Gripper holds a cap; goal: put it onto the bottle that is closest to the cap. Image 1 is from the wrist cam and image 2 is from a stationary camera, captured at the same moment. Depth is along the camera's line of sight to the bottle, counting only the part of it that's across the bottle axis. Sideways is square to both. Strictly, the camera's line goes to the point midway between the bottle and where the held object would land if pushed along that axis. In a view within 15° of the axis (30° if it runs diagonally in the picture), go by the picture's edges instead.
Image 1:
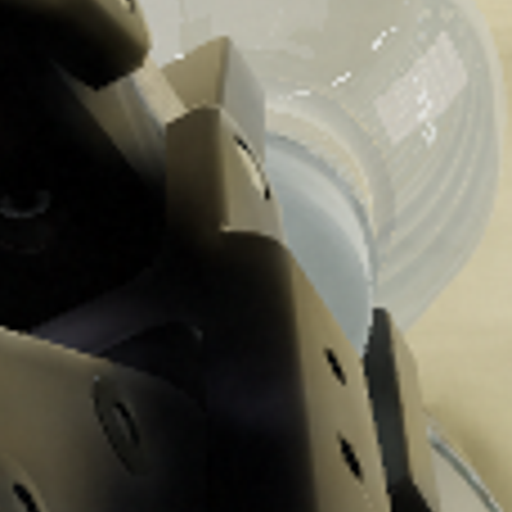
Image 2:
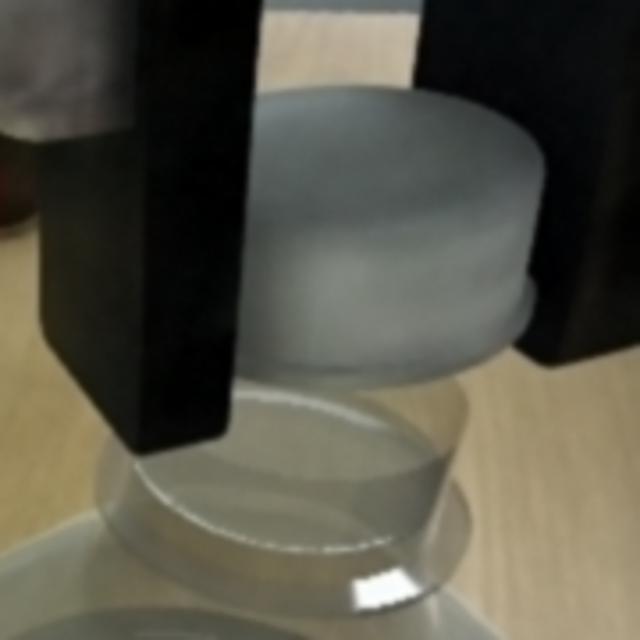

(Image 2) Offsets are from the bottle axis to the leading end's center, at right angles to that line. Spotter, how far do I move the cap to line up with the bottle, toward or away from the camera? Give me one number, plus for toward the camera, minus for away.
+2.2 mm
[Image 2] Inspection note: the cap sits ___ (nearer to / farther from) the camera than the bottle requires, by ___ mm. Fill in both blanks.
Farther from, 2.2 mm
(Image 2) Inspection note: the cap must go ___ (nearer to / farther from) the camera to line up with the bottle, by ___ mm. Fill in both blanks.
Nearer to, 2.2 mm
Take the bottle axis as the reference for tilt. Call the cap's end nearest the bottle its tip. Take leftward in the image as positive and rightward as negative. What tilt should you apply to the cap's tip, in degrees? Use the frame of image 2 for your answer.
4°
